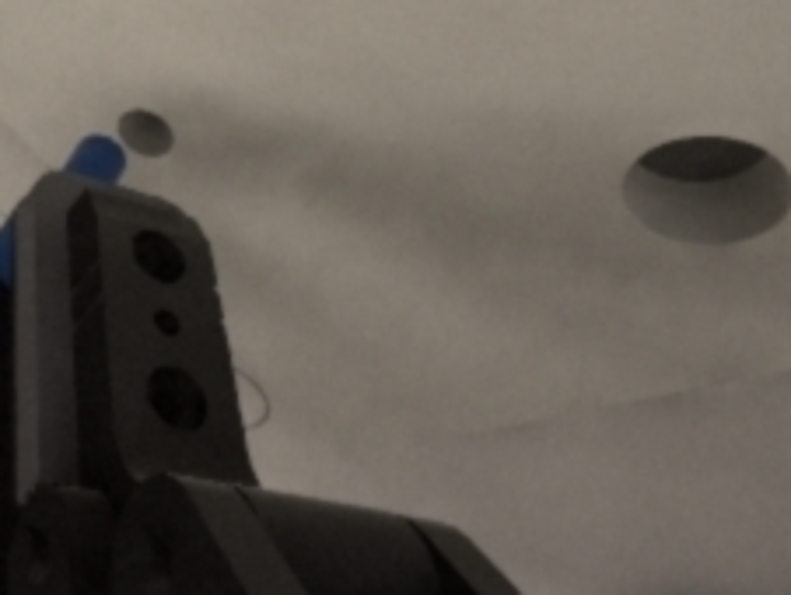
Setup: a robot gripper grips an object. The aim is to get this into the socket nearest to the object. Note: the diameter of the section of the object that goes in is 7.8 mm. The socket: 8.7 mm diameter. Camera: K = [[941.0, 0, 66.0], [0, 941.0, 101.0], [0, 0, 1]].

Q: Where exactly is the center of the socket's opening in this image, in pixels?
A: (144, 134)
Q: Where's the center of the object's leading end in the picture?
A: (101, 156)
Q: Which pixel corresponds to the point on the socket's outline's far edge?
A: (134, 152)
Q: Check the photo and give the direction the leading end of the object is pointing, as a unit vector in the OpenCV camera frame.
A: [0.33, -0.45, 0.83]
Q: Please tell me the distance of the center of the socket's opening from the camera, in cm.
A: 14.5 cm
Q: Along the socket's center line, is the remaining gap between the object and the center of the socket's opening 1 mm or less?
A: no
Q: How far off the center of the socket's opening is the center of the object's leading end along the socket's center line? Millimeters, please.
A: 9 mm
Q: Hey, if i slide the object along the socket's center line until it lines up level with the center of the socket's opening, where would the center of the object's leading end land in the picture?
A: (123, 119)
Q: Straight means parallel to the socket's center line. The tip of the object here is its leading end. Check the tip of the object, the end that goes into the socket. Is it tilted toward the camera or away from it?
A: Away from it
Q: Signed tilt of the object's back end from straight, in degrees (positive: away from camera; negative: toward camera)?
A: -11°
